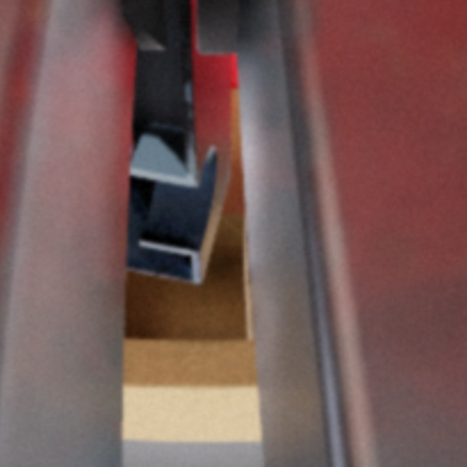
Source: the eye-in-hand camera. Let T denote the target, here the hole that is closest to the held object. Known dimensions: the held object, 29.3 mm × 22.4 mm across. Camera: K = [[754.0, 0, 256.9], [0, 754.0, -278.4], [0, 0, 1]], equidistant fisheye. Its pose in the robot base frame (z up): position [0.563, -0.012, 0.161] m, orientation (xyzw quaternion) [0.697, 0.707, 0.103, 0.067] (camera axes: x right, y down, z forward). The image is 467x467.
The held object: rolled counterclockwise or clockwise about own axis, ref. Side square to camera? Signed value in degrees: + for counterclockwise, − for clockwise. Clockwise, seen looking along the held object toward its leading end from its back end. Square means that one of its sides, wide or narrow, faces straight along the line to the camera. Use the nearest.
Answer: -19
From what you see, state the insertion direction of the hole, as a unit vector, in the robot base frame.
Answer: [1.00, 0.00, 0.00]
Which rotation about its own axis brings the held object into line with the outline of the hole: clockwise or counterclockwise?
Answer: Counterclockwise
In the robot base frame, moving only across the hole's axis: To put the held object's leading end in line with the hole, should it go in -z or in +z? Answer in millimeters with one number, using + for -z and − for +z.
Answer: -6.5
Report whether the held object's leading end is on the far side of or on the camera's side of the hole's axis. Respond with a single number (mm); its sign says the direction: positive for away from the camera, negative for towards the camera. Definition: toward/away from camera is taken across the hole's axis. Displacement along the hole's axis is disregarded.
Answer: 6.7
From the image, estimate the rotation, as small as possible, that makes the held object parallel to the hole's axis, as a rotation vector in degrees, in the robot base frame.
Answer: [0, -4, 0]
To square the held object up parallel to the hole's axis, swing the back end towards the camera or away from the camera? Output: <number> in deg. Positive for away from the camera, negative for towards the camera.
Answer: 4
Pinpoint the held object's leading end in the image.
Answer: (163, 218)
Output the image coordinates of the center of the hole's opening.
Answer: (180, 273)
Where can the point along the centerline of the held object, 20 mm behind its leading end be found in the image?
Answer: (158, 161)
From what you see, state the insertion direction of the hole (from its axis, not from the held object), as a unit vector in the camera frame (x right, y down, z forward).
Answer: [-0.02, 0.97, 0.24]
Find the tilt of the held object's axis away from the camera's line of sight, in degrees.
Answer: 34
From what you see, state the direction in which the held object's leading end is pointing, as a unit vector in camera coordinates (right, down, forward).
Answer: [-0.03, 0.95, 0.31]
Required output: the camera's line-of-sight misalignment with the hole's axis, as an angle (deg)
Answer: 34
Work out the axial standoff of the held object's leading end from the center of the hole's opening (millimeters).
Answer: 12.0
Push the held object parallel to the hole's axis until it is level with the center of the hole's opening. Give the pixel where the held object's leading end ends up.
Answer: (166, 250)
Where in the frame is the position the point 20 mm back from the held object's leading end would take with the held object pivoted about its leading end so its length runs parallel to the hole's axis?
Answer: (158, 156)
